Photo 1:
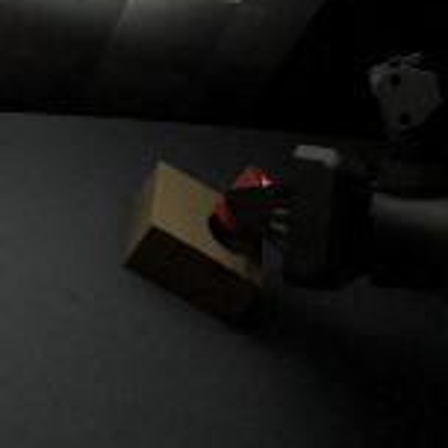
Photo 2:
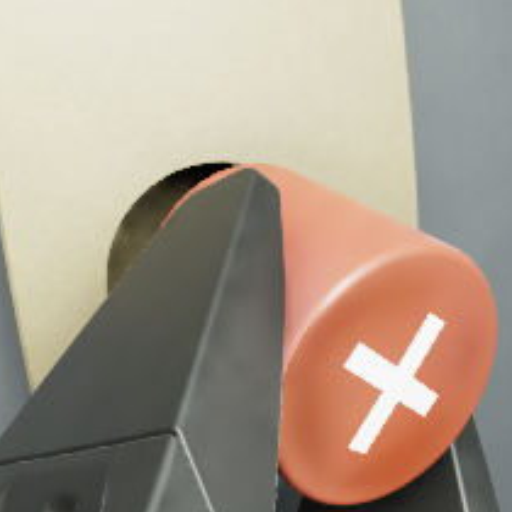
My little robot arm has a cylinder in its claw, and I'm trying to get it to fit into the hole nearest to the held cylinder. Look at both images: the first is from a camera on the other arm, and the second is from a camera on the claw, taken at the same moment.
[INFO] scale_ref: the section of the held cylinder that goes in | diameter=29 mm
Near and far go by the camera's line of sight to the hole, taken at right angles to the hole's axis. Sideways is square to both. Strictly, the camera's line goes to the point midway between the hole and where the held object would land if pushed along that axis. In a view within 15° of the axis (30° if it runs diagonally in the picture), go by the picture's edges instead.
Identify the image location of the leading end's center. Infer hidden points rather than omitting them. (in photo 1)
(232, 224)
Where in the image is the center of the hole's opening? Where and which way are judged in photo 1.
(229, 233)
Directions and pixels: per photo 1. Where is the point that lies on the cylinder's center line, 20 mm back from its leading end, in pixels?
(254, 199)
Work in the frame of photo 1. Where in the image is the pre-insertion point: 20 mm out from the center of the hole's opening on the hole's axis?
(247, 209)
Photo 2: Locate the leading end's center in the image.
(243, 271)
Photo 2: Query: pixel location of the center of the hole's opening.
(219, 276)
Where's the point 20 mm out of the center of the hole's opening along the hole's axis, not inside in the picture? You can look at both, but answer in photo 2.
(269, 315)
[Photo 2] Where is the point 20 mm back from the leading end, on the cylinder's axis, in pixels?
(333, 333)
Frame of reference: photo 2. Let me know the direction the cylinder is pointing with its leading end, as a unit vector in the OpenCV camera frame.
[-0.48, -0.36, 0.80]
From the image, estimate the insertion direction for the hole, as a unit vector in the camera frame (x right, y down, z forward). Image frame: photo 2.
[-0.29, -0.23, 0.93]
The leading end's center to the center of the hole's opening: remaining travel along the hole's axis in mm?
5.3 mm
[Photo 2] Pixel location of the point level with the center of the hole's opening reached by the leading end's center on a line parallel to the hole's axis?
(231, 263)
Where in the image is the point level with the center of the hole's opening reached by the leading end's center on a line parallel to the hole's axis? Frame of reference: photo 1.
(227, 230)
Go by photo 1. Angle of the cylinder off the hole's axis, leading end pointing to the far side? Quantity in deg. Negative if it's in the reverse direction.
-14
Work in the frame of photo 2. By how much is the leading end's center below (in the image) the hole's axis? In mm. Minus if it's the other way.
-1.8
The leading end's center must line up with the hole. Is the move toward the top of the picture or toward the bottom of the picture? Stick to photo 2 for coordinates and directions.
Down
